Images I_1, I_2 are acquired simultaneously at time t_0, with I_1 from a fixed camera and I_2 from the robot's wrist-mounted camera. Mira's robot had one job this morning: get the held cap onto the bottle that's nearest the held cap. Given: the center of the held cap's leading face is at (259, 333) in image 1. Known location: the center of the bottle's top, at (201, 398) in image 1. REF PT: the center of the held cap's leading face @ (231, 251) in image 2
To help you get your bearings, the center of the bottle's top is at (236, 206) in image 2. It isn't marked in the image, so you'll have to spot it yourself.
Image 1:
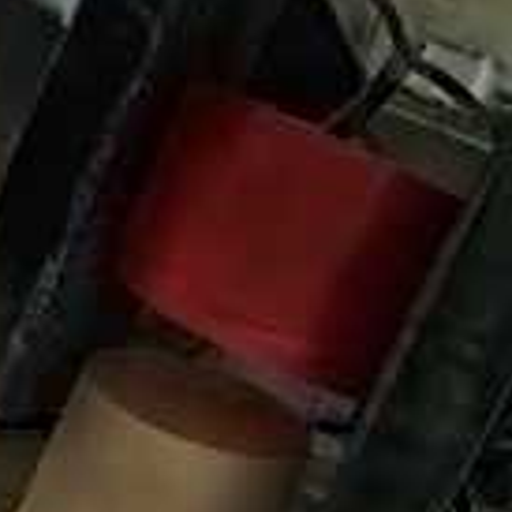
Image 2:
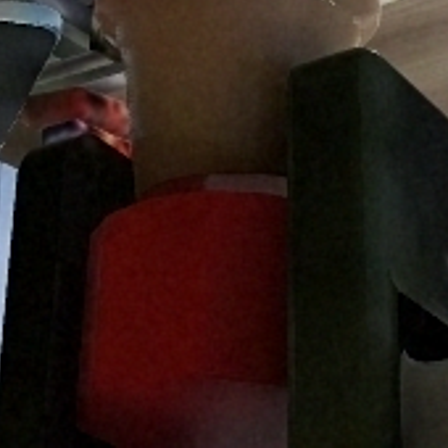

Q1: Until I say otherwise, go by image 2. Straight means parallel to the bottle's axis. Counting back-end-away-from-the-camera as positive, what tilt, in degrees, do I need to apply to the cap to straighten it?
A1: 7 degrees
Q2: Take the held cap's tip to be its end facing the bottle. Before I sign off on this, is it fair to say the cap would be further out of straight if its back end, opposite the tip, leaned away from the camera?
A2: No
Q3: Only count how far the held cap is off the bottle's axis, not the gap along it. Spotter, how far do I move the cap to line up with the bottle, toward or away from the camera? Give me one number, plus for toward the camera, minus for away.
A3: -4 mm
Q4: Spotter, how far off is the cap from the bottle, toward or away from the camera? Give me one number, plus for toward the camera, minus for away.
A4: +4 mm
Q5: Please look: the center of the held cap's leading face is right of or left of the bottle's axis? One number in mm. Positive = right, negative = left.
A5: 0
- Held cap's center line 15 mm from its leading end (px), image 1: (344, 149)
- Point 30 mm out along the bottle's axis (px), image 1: (350, 4)
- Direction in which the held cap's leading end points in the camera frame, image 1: [-0.42, 0.91, 0.03]
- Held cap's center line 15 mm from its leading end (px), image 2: (226, 426)
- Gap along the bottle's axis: 5 mm
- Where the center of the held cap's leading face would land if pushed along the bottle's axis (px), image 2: (232, 192)
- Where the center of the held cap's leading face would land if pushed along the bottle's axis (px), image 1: (236, 396)
